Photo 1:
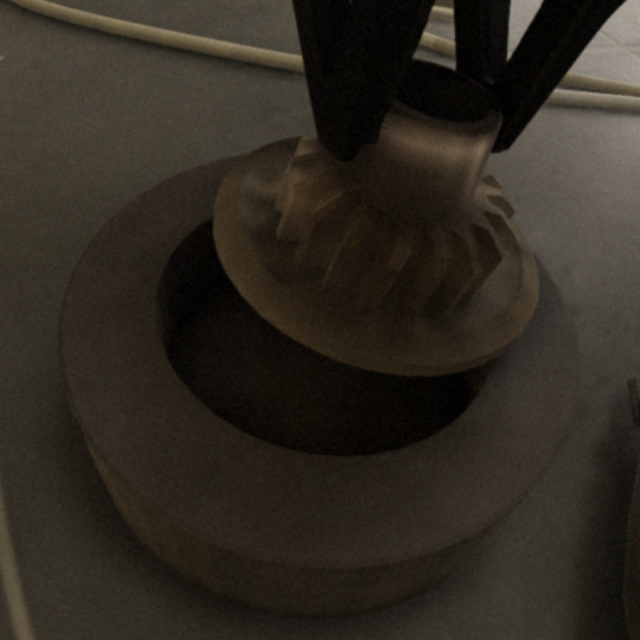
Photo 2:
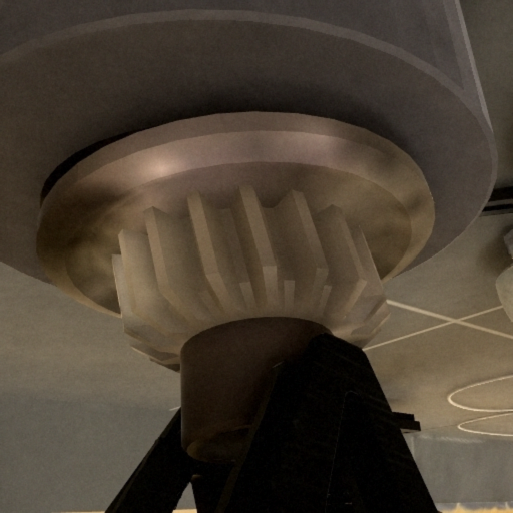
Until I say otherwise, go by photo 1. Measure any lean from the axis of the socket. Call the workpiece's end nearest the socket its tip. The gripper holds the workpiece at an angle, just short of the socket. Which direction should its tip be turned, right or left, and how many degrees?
Right, 5.7 degrees

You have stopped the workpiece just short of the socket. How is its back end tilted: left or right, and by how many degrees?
Right, 5.7°

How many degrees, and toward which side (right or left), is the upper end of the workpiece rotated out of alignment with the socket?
5.7° to the right

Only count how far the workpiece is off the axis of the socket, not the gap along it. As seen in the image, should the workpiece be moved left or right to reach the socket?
Left

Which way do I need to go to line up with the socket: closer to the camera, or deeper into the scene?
Closer to the camera.

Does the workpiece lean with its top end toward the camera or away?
away

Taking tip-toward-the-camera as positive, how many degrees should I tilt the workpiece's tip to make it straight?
-2.4 degrees
